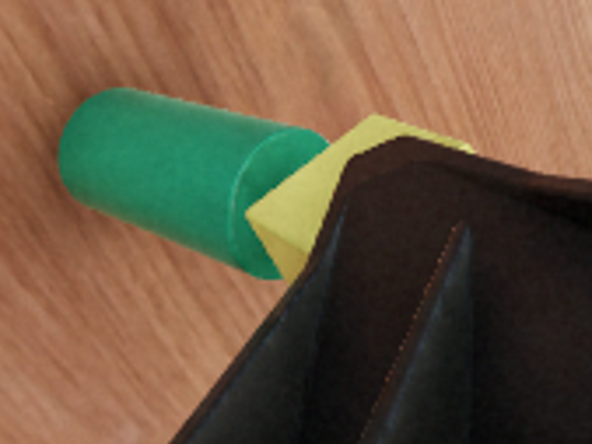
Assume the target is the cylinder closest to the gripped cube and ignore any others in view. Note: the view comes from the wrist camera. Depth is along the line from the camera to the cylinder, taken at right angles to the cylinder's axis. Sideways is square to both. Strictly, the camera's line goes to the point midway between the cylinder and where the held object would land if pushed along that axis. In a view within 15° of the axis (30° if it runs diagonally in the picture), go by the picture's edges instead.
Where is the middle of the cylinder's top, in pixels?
[291, 204]
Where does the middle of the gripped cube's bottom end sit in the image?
[344, 220]
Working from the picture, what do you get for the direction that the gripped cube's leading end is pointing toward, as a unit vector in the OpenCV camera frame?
[-0.55, -0.10, 0.83]
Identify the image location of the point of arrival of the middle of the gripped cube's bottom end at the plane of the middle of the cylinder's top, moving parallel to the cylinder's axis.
[301, 206]
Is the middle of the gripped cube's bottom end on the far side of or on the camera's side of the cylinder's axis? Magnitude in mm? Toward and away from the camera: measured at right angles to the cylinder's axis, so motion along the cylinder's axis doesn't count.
Far side, 3 mm
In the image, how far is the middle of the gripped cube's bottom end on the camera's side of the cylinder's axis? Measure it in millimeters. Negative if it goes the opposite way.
-3
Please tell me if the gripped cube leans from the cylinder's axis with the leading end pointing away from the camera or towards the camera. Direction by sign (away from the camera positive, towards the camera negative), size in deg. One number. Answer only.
15
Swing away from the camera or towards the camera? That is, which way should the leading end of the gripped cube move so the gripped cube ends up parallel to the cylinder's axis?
Towards
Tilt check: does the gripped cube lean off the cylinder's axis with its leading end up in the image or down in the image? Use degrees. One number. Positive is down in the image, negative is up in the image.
-6
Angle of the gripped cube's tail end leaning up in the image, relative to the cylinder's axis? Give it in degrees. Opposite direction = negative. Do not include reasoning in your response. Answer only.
-6
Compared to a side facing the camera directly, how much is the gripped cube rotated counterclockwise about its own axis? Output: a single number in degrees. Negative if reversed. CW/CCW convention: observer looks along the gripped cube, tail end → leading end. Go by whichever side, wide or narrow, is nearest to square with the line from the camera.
-27
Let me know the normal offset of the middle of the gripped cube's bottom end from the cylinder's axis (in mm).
3 mm
